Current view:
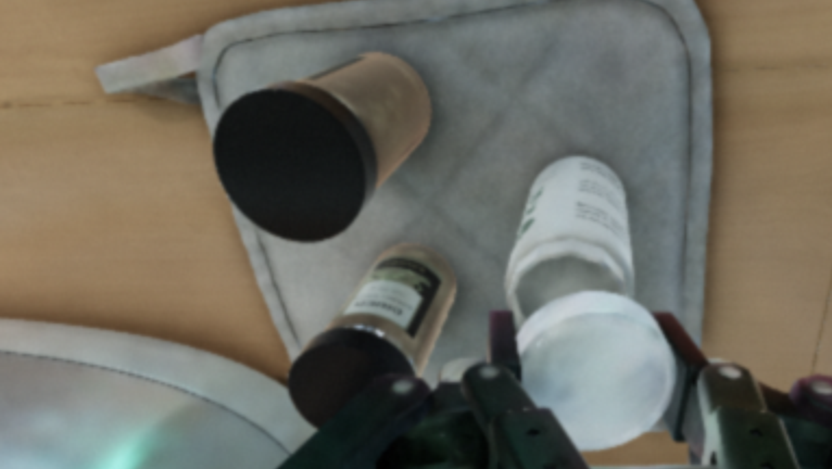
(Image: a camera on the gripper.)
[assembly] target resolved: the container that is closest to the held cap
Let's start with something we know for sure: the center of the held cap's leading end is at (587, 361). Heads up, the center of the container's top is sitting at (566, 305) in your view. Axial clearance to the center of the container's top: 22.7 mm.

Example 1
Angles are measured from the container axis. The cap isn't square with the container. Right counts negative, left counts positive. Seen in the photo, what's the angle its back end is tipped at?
-9°
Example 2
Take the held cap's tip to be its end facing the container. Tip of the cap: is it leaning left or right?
Left.
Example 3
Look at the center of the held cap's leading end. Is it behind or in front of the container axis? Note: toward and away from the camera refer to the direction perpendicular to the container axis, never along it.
behind
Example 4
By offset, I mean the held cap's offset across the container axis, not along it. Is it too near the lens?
No
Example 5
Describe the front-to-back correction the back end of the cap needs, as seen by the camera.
Leaning away from the camera
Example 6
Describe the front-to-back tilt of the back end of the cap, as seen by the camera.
Leaning toward the camera
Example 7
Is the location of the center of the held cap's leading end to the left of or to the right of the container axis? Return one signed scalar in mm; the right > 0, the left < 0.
6.5
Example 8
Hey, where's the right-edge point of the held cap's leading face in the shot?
(665, 358)
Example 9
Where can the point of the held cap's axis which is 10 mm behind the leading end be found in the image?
(593, 381)
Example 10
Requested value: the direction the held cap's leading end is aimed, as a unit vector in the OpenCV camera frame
[-0.05, -0.47, 0.88]
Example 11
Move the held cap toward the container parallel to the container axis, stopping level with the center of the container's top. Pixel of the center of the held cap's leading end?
(588, 318)
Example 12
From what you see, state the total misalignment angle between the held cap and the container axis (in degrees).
10°
